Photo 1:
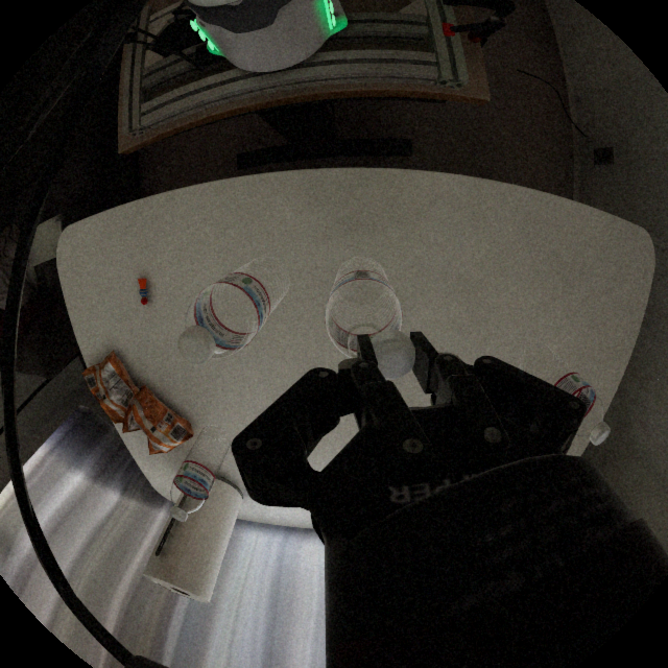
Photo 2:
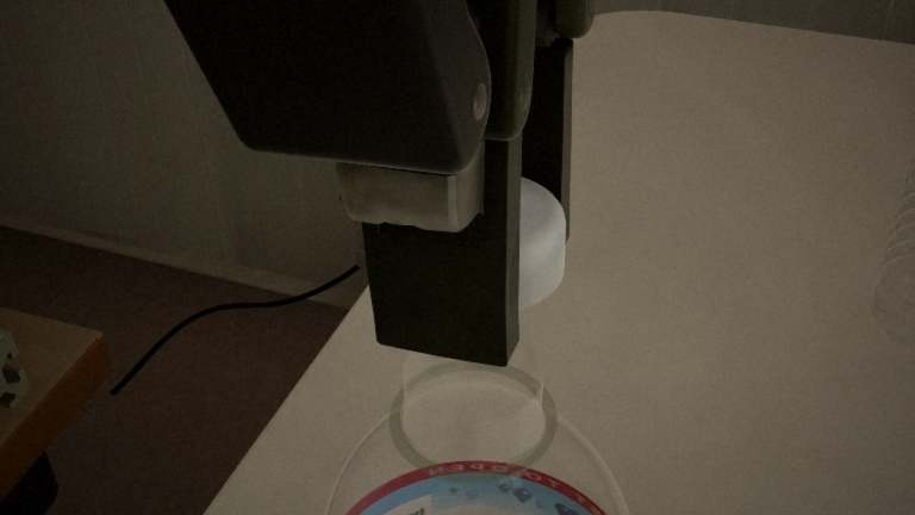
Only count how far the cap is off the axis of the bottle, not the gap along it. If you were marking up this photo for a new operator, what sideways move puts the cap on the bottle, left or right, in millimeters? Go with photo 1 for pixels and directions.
Left, 14.7 mm
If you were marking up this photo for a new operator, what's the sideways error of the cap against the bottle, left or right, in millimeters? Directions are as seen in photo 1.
Right, 14.7 mm
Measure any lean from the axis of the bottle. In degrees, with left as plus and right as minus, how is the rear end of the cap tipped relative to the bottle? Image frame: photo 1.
-5°
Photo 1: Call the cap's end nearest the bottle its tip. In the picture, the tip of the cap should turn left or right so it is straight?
right
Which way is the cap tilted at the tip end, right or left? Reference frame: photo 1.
Left
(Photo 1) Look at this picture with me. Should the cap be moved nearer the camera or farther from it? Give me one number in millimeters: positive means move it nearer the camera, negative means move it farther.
-1.7 mm
